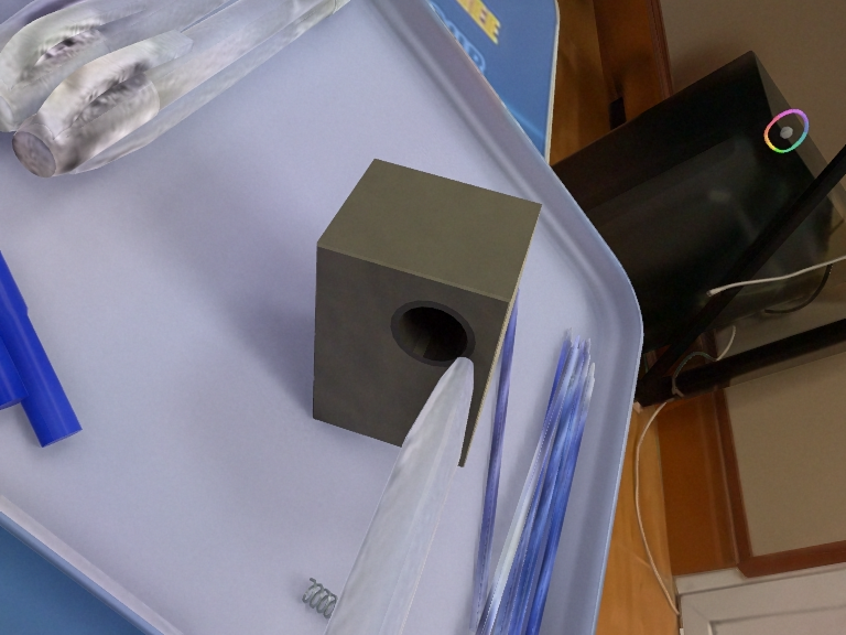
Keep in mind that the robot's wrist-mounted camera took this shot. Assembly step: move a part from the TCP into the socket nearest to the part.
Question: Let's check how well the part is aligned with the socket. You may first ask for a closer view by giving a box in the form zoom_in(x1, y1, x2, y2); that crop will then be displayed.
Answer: zoom_in(340, 290, 600, 550)
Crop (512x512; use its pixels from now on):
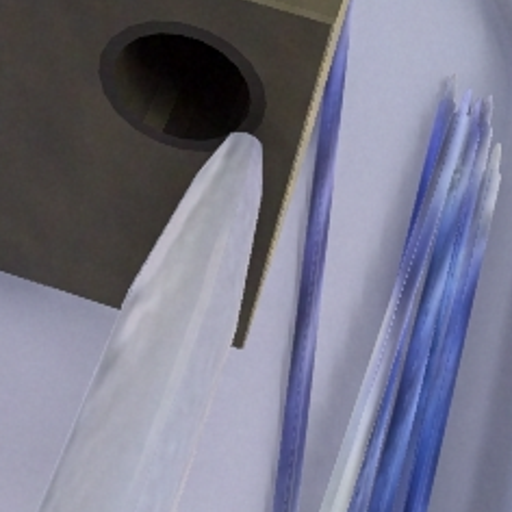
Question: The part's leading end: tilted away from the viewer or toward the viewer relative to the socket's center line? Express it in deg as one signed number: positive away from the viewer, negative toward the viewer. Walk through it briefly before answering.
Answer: If it were straight, the part would be seen about 47° from end-on
It's seen about 55° from end-on
Its back end leans 55 - 47 = 8° away from the viewer, so its leading end points toward the viewer
Answer: -8
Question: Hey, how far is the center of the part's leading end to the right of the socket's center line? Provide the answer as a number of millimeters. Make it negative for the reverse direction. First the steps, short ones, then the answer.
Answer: Leading end at (244, 143), socket at (181, 88)
Gap along the axis ≈ 0.7 mm
Pushed straight in, it lands at (246, 138)
Its miss has a component of 79.2 px to the right
Scale that way ≈ 11.25 px/mm
Offset = 79.2 / 11.25 = 7.0 mm
Answer: 7.0
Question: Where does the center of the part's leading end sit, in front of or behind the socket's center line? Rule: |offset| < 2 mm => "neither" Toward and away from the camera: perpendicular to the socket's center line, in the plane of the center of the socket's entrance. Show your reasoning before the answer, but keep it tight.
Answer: Leading end at (244, 143), socket at (181, 88)
Gap along the axis ≈ 0.7 mm
Pushed straight in, it lands at (246, 138)
Its miss has a component of 22.3 px away from the viewer
Scale that way ≈ 7.77 px/mm
Offset = 22.3 / 7.77 = 2.9 mm
Answer: Behind
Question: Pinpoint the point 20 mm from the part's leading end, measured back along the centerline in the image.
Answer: (173, 333)
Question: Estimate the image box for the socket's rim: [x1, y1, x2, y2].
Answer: [113, 33, 251, 140]
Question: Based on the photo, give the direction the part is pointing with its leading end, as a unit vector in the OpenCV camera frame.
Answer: [0.32, -0.73, 0.60]
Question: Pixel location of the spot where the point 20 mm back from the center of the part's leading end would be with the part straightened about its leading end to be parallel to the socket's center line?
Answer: (182, 317)
